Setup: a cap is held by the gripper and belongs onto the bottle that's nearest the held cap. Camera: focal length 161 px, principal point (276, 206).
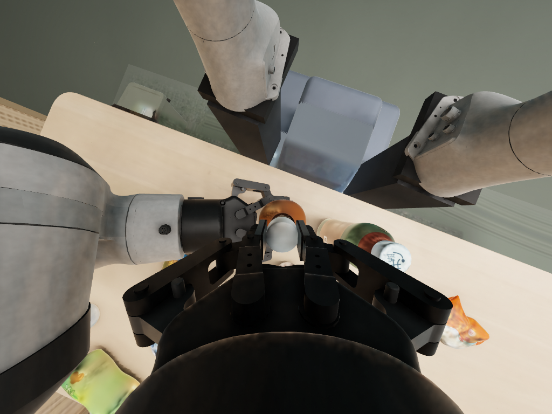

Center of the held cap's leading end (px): (281, 230)
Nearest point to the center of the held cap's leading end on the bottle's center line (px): (282, 227)
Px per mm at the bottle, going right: 1.0
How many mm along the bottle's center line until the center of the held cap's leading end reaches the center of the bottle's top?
Unclear from nearly end-on: probably 0 to 11 mm. A look from the side would settle it.
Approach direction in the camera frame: [0.03, 0.03, 1.00]
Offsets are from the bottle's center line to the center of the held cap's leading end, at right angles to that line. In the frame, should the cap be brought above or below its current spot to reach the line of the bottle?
Above
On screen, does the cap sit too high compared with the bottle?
No
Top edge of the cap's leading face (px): (281, 216)
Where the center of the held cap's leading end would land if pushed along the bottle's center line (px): (281, 230)
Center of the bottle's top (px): (282, 226)
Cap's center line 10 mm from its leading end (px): (282, 234)
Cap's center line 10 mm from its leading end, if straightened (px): (281, 231)
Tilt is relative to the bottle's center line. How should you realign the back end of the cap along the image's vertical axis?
Tilt it up
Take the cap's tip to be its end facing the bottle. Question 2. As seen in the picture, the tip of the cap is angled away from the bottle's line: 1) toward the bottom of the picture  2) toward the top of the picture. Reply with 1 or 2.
2
